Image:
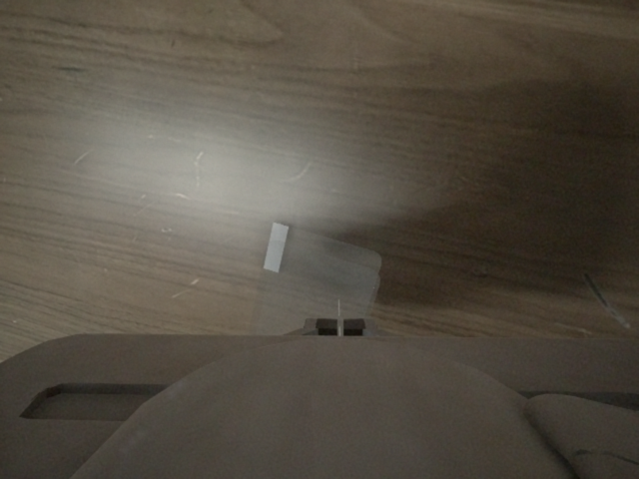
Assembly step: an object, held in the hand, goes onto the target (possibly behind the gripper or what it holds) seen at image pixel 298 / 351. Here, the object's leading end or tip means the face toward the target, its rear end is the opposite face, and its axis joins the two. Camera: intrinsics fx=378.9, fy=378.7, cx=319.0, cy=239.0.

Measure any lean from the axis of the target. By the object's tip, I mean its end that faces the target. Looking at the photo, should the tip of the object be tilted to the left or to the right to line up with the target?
To the left.
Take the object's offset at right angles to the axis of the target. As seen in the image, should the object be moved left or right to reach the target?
Left
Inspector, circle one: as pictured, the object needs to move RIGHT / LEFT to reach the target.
Left
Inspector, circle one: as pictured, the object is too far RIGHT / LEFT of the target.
Right
